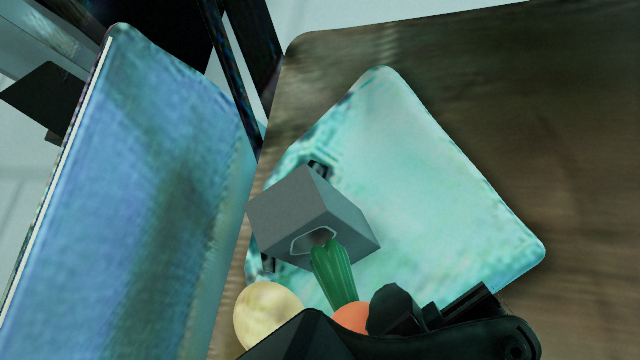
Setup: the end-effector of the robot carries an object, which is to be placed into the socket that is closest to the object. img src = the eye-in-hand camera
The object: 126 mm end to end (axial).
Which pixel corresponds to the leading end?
(323, 248)

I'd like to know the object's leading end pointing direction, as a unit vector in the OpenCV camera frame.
[-0.33, -0.67, 0.67]

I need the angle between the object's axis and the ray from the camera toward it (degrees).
57 degrees

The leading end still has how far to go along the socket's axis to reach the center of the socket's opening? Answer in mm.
5.6 mm

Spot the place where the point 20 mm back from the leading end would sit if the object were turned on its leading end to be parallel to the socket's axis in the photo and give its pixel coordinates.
(341, 288)

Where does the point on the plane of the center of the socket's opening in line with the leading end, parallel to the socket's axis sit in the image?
(319, 238)

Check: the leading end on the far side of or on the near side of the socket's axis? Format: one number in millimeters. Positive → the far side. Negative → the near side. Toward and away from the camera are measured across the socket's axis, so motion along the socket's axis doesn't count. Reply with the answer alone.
-0.3

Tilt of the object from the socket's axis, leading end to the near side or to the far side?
far side
